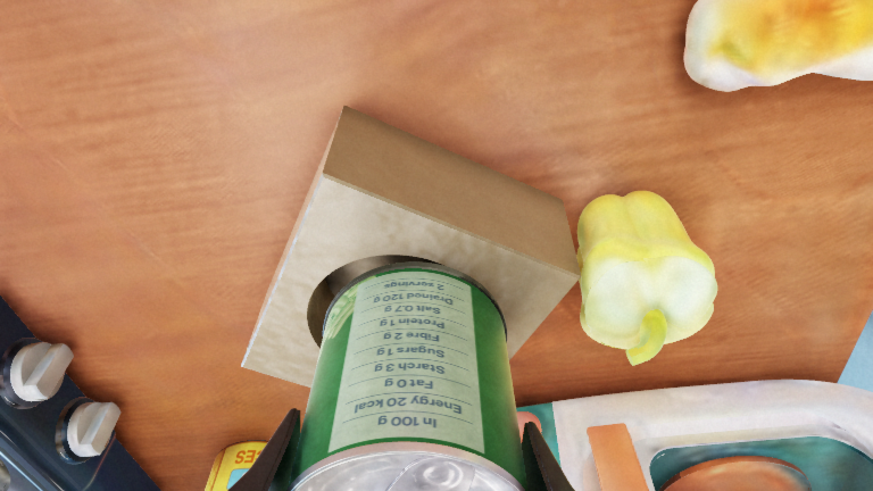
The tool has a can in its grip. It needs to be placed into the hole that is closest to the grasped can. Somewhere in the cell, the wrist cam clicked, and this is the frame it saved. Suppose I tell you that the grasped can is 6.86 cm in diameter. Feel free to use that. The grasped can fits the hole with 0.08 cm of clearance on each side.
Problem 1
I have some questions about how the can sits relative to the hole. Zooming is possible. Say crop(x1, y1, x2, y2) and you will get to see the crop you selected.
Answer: crop(200, 91, 600, 491)
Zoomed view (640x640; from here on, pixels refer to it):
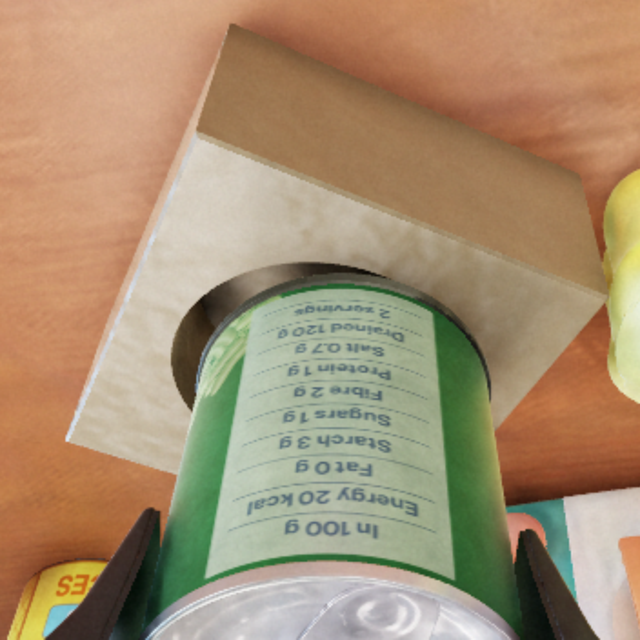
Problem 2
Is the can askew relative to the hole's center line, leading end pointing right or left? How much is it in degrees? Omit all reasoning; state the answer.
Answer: left, 1°
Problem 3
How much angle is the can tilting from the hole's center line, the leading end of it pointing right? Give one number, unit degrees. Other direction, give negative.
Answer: -1
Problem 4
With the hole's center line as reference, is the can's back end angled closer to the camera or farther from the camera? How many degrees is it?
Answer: closer, 6°
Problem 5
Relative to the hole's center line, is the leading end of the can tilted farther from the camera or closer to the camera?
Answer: farther
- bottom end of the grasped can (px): (344, 393)
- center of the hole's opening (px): (318, 374)
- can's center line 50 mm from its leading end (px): (337, 566)
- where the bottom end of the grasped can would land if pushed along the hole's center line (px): (345, 376)
